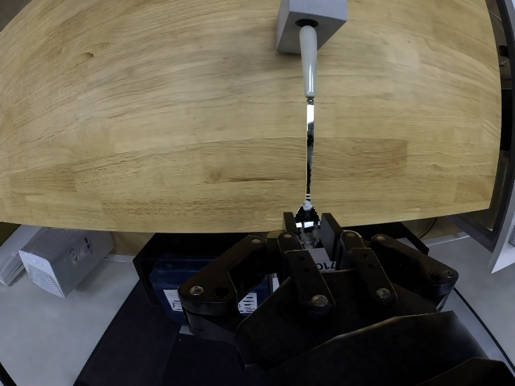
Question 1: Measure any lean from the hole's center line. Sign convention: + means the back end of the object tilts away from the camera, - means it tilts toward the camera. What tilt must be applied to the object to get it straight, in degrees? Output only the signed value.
+6

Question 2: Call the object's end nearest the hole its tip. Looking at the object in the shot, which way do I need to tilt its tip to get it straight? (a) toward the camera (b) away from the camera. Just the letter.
a

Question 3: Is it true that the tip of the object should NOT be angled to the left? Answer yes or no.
yes
